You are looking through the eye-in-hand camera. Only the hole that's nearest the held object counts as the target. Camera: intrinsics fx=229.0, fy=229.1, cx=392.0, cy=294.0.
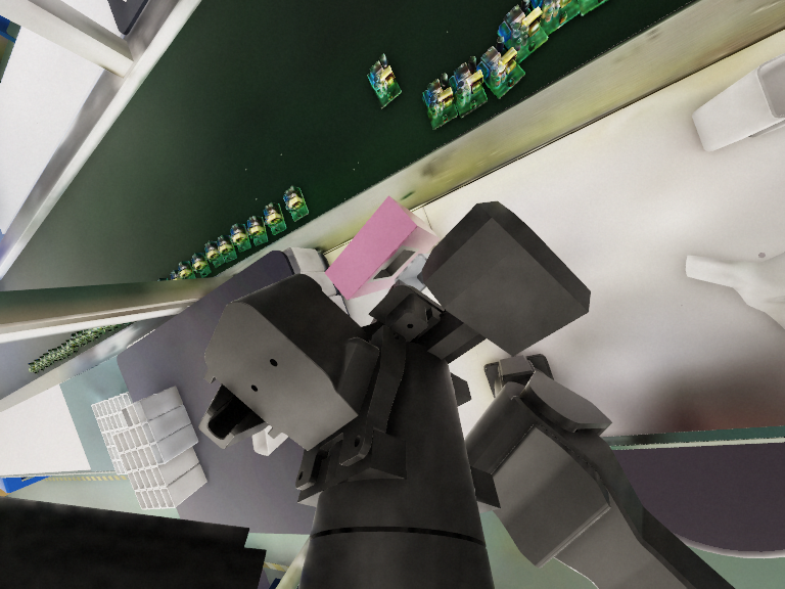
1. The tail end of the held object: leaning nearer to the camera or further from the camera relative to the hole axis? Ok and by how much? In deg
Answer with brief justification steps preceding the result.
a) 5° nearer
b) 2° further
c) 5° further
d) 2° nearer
If it were straight, the held object would be seen about 81° from end-on
It's seen about 76° from end-on
Its tail end leans 81 - 76 = 5° nearer to the camera, so its leading end points further from the camera
Answer: a
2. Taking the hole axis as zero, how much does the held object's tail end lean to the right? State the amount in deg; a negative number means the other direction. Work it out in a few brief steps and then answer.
Leading end at (417, 265)
10 mm back along its center line: (424, 273)
If it were straight, that would be at (424, 273)
The difference has a component of 0.3 px to the left
At about 1.1 px/mm, that's 0.3 / 1.1 = 0.3 mm
Its tail end leans asin(0.3 / 10) = 2° that way, so its leading end points to the right
Answer: -2
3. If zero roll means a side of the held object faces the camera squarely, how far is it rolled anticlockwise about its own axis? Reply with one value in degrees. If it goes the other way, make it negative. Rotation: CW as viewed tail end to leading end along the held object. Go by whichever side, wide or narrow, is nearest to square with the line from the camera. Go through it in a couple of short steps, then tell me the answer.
Across its leading end, its midline runs from (405, 278) to (430, 252)
Square to the camera, that would run from (403, 277) to (431, 253)
So it's rolled about 19° anticlockwise
Answer: 19
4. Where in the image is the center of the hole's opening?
(395, 264)
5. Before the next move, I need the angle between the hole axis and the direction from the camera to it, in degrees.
77°
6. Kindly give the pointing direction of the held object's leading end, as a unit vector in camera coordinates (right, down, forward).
[-0.61, -0.76, 0.21]
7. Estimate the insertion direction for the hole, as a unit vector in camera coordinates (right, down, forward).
[-0.65, -0.75, 0.14]
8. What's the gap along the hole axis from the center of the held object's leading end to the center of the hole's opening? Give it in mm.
14.8 mm
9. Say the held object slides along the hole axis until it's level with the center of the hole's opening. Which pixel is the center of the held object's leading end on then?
(406, 254)
